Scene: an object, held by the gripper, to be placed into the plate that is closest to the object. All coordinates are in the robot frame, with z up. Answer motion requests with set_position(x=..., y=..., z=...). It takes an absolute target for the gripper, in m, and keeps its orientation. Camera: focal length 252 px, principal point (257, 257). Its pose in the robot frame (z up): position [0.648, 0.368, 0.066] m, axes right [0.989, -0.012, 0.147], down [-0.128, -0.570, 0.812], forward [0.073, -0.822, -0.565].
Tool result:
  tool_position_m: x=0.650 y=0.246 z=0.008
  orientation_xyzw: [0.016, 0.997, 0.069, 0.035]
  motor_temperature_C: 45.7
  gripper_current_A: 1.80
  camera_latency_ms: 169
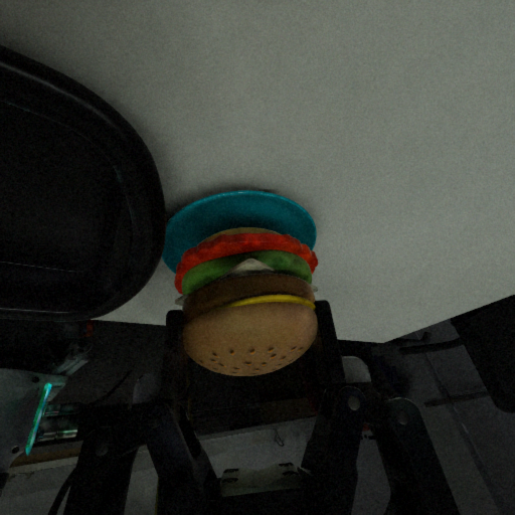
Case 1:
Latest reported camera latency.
169 ms
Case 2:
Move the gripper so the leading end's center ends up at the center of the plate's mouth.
set_position(x=0.651, y=0.240, z=0.000)
